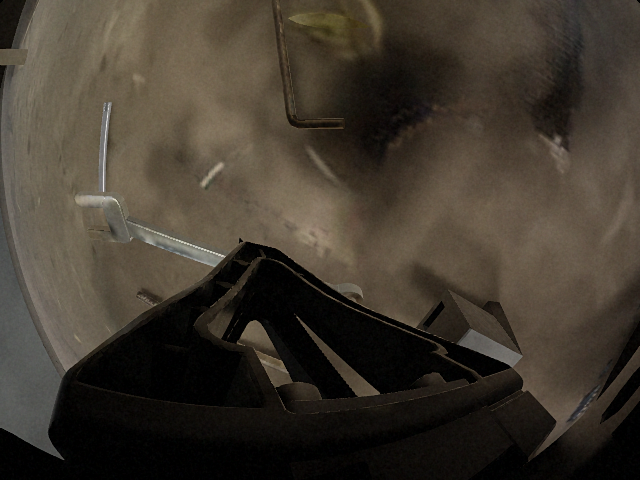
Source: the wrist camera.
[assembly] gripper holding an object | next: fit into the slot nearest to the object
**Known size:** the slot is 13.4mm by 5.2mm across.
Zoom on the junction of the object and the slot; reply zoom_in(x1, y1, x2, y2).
zoom_in(330, 280, 480, 430)
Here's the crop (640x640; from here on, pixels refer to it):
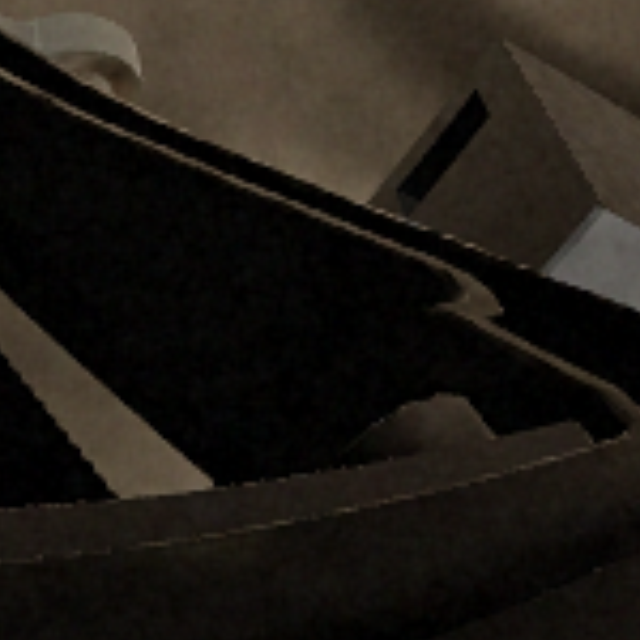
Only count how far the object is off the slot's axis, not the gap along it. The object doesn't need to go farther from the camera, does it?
Yes, it does.
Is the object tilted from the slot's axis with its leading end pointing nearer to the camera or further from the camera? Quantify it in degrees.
Further, 14 degrees
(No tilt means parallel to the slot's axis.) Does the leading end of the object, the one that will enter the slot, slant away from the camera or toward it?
away
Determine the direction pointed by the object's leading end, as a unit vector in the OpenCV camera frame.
[0.91, 0.32, 0.28]
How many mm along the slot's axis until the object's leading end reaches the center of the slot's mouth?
32 mm
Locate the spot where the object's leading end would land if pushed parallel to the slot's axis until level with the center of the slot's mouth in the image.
(414, 237)
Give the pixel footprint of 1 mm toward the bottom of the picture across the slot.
10.4
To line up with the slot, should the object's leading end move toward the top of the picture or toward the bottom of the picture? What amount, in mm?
Up, 8 mm
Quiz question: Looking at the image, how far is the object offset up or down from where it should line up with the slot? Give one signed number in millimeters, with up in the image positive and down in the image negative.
-8 mm
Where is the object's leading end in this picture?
(129, 95)
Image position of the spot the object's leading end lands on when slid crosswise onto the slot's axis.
(166, 9)
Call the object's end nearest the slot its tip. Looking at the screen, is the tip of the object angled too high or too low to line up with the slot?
Too high
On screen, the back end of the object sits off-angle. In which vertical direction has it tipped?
Down
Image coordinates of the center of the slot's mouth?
(441, 154)
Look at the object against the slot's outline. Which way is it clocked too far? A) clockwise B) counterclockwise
A
